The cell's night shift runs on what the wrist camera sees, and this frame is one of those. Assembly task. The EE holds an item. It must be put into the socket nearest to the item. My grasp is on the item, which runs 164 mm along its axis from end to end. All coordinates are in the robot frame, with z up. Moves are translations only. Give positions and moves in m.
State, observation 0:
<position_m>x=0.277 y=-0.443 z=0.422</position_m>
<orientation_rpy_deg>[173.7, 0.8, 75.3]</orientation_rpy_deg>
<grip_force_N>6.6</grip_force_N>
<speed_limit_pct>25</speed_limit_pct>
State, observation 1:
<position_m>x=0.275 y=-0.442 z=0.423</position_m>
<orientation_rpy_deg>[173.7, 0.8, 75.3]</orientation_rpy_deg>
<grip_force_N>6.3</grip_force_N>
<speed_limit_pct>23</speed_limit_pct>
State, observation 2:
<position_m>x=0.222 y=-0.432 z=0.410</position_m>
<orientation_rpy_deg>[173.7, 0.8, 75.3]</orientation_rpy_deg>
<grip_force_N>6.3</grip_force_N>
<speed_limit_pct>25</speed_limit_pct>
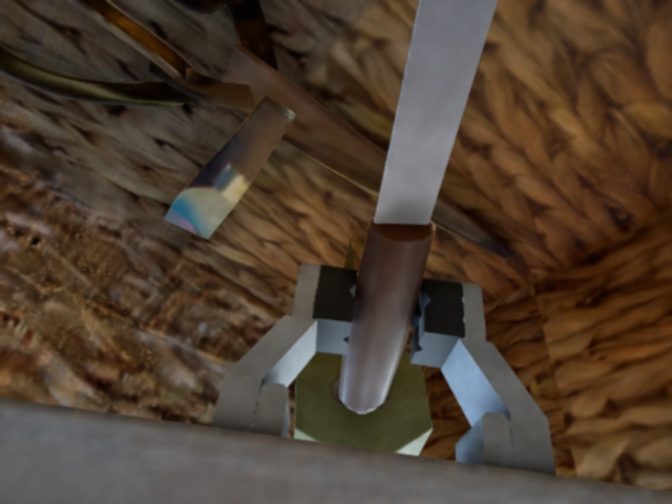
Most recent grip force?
6.3 N
